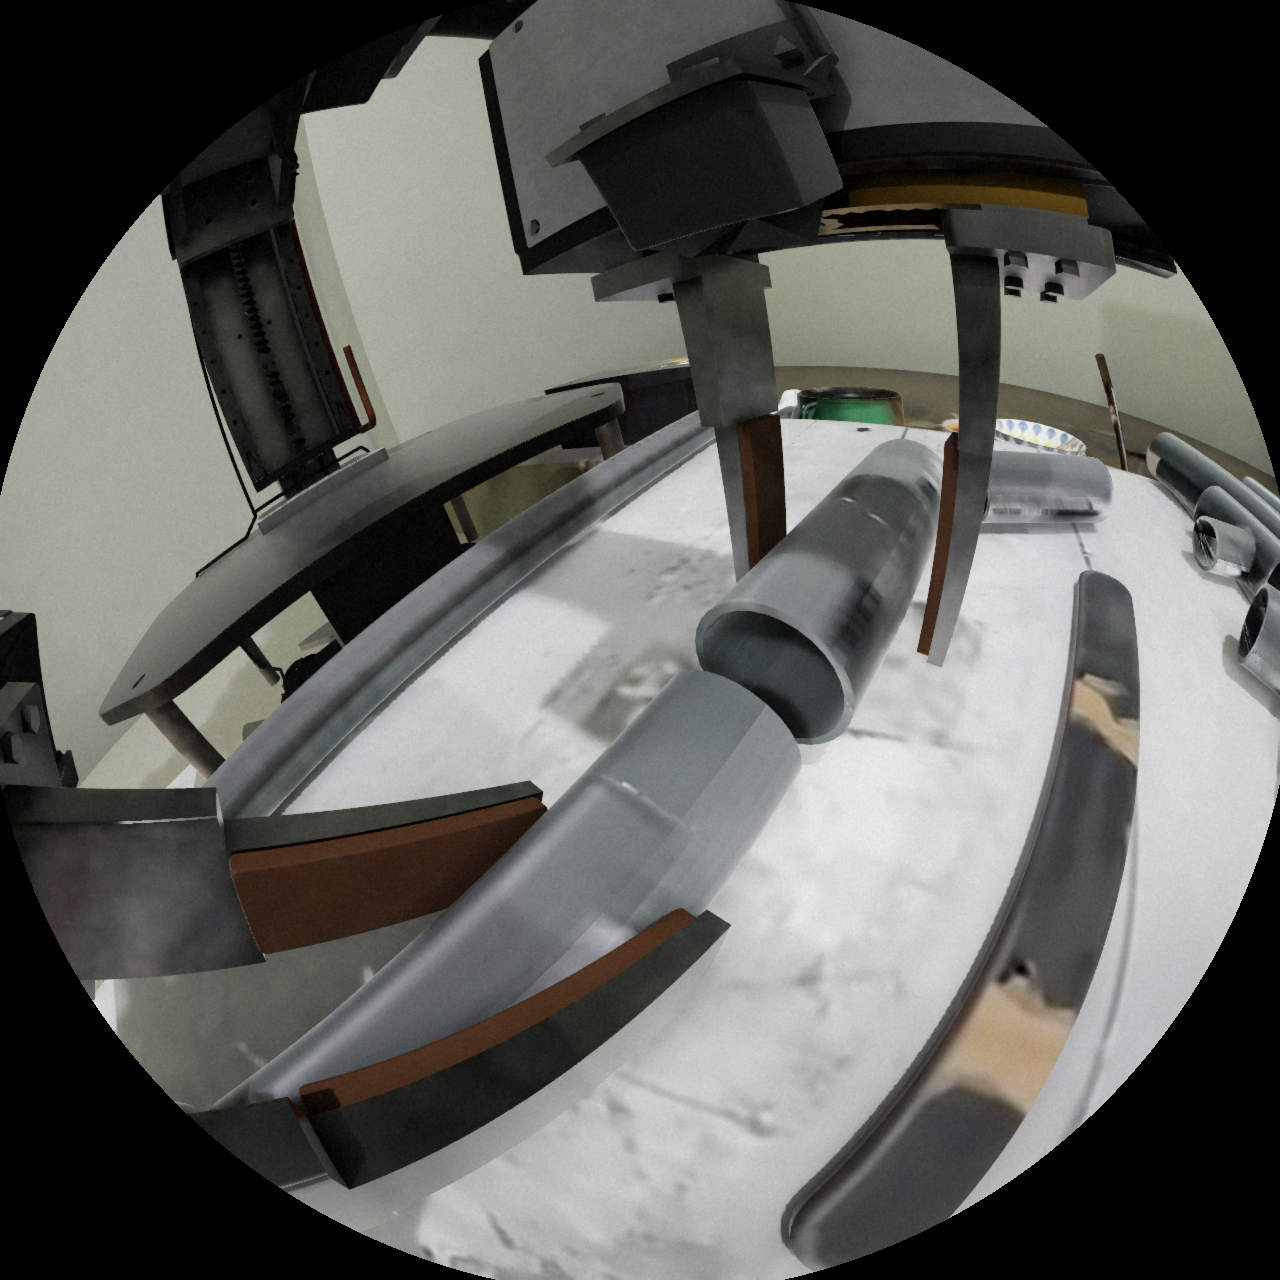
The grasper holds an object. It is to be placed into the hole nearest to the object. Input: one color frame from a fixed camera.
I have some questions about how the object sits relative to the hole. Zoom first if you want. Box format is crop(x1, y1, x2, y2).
crop(370, 450, 1000, 1080)
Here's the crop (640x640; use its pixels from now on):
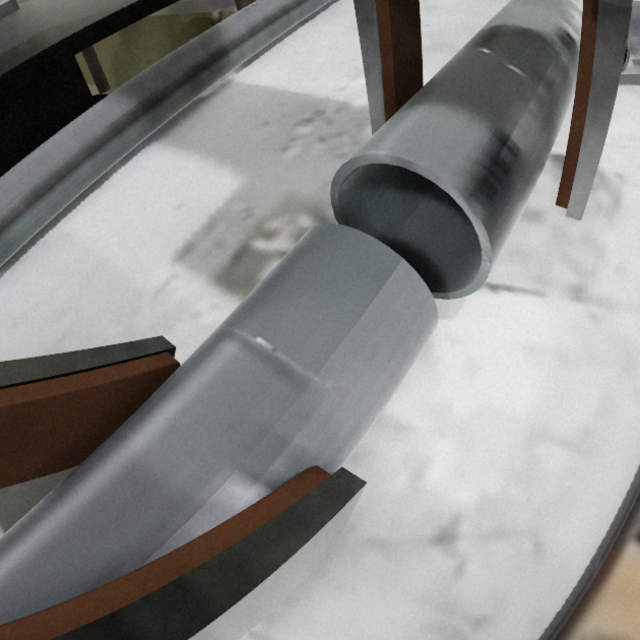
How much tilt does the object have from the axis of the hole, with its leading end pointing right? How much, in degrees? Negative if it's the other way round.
0
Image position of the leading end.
(366, 286)
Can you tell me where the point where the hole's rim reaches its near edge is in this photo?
(441, 185)
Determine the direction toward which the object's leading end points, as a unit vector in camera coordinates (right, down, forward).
[0.64, -0.60, 0.48]
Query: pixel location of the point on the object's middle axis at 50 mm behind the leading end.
(149, 526)
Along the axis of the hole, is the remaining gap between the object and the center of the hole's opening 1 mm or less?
No
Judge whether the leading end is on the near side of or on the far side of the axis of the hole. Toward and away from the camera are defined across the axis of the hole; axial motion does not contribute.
Far side
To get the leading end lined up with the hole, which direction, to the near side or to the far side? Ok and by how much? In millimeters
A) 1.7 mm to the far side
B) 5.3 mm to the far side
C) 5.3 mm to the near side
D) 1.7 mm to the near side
D
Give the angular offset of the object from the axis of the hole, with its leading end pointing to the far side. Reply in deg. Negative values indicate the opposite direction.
0
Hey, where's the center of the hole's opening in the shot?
(406, 231)
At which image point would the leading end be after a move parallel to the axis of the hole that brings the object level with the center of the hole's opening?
(404, 237)
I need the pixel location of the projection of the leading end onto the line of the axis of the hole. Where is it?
(368, 280)
